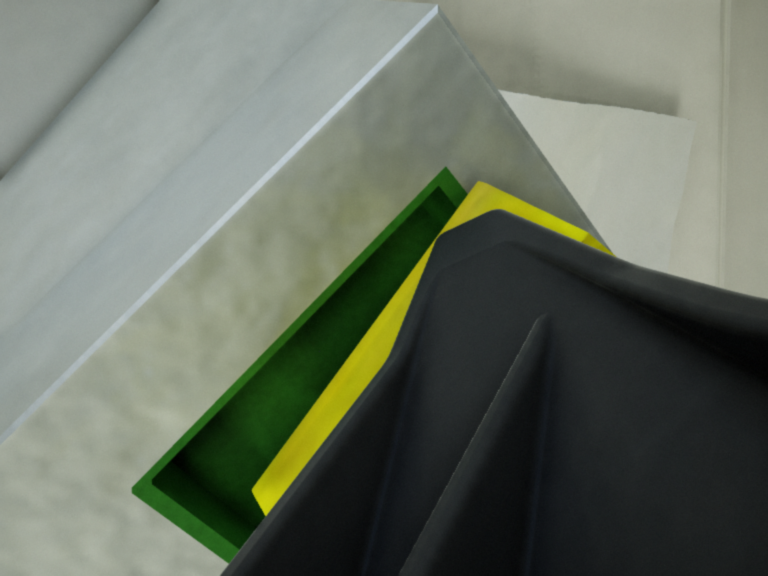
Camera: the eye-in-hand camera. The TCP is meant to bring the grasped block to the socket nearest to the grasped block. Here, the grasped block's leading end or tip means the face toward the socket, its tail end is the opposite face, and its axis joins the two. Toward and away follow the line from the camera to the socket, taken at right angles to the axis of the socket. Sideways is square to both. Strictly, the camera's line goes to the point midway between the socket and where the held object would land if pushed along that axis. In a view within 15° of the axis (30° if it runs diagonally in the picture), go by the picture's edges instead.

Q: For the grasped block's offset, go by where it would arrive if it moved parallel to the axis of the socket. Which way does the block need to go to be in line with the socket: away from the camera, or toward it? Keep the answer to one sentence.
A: It needs to go toward the camera.

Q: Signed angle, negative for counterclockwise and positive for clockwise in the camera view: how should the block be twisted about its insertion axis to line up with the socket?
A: 8.5°

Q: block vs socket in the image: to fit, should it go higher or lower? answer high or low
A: low

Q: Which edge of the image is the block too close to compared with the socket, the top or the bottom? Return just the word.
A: top

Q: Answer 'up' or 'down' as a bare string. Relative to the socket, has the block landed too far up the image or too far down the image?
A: up
